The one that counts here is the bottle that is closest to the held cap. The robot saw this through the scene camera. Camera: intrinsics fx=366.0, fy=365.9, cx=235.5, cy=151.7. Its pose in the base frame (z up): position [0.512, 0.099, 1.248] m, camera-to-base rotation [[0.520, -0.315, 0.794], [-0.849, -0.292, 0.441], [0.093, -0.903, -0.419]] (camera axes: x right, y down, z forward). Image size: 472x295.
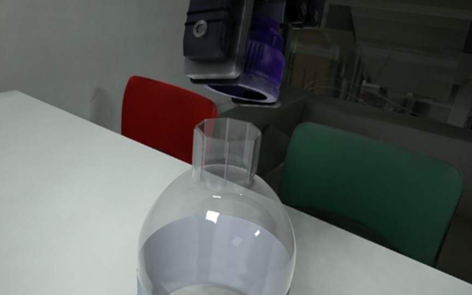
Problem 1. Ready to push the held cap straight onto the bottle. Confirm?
Not yet. Swing the held cap's tail end 8° to the left and 26° nearer to the camera, pivoting on its lower end. Move the held cap 1.9 mm to the left and 6.3 mm nearer to the camera. Then slide it straight on.

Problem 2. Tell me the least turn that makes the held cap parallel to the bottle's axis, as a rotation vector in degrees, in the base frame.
[6, -27, 0]

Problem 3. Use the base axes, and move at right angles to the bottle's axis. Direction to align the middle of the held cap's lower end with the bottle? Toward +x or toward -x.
-x

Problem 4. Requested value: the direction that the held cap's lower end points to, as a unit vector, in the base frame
[-0.45, -0.10, -0.89]

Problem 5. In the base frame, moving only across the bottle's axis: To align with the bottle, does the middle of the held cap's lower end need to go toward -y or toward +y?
-y
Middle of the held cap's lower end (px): (237, 91)
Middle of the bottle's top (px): (228, 129)
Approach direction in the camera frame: [-0.09, 0.90, 0.42]
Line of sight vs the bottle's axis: 69°
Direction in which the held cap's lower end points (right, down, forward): [-0.23, 0.97, -0.03]
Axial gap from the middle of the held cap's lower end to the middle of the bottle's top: 13.7 mm
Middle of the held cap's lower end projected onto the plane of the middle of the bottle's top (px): (233, 124)
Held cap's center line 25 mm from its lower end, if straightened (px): (243, 25)
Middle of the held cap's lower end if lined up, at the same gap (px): (231, 95)
